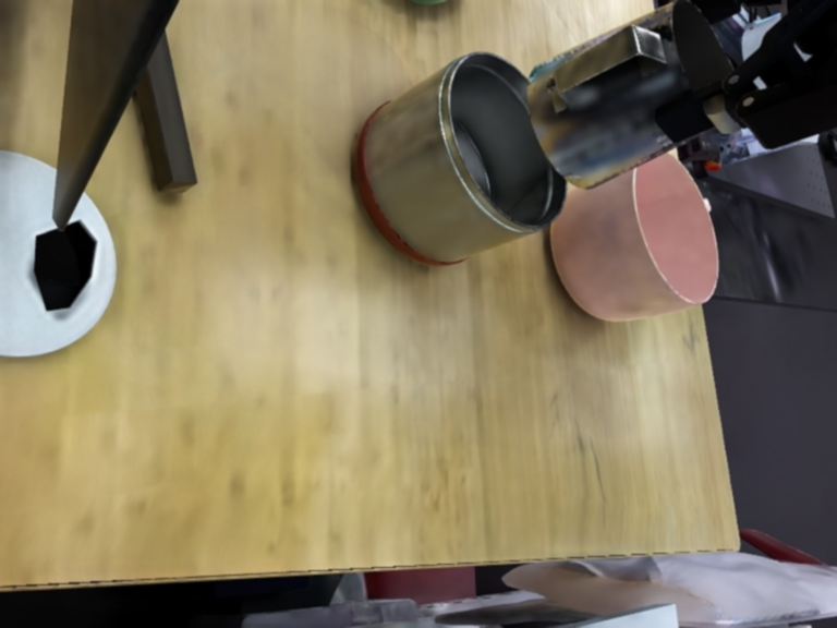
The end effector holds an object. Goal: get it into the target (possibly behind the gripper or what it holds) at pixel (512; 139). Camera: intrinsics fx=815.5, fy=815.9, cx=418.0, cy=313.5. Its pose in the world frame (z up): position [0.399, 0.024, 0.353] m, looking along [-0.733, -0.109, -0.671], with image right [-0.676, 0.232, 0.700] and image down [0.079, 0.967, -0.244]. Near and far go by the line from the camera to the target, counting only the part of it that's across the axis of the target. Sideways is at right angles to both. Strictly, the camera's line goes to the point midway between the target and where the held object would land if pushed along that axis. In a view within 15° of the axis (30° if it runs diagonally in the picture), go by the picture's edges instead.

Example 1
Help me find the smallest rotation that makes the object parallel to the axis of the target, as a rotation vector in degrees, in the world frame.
[0, 1, 0]

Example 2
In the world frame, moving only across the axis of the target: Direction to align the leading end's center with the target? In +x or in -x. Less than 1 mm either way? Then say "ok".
+x

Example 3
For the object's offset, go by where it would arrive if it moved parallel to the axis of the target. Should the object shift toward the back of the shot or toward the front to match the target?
Toward the front

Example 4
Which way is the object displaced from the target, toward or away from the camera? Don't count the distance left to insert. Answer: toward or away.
away

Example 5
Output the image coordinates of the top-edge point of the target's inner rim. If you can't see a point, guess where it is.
[473, 55]

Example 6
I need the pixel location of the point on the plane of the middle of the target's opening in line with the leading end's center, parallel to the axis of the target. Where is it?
[524, 146]

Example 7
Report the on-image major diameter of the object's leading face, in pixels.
136 px

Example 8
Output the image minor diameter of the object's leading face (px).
64 px

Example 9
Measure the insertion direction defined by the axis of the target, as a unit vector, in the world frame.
[0.00, 0.00, -1.00]

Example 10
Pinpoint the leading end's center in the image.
[567, 125]

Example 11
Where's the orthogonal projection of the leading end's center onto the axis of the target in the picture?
[556, 117]

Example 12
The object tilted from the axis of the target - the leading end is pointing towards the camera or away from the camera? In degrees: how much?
towards, 1°

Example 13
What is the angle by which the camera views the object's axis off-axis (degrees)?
63°
